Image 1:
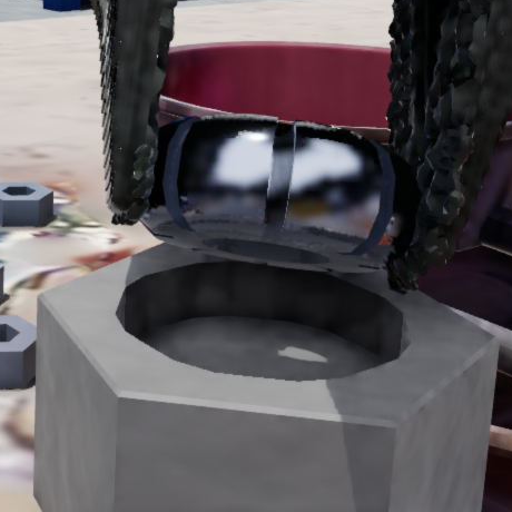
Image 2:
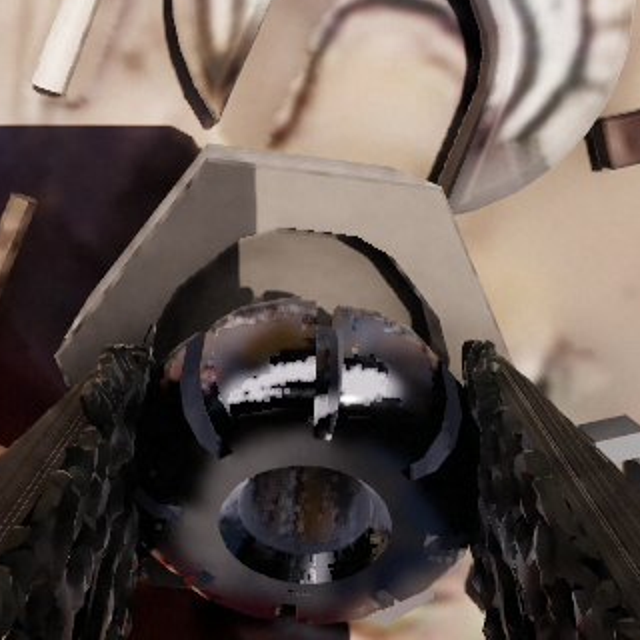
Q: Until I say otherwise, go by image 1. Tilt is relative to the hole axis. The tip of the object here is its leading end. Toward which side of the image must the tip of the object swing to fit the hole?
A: Right
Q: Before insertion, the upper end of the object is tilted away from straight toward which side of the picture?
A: Right
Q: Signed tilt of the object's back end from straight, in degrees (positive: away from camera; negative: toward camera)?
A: +27.0°
